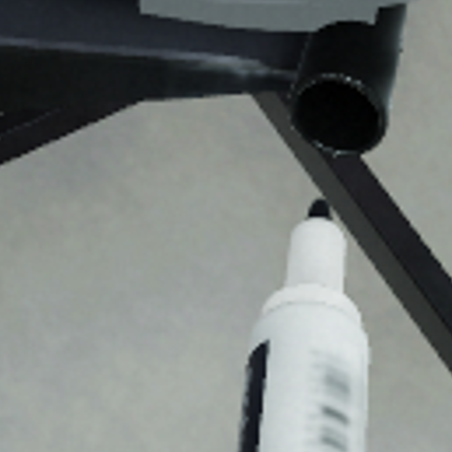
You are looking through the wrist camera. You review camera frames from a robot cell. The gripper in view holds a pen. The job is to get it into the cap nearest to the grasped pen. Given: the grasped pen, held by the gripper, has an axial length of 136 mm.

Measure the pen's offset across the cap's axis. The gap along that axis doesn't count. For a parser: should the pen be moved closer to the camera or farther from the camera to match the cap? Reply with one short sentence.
It should be moved closer to the camera.
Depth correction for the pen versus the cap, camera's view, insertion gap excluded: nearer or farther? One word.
nearer
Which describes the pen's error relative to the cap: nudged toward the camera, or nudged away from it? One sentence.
It's nudged away from the camera.
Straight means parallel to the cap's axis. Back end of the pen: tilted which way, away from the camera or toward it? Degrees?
Toward the camera, 8°
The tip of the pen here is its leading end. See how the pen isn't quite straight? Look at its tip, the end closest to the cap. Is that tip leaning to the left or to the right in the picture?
Left
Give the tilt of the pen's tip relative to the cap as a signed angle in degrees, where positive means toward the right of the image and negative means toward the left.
-6°
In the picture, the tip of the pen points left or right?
left
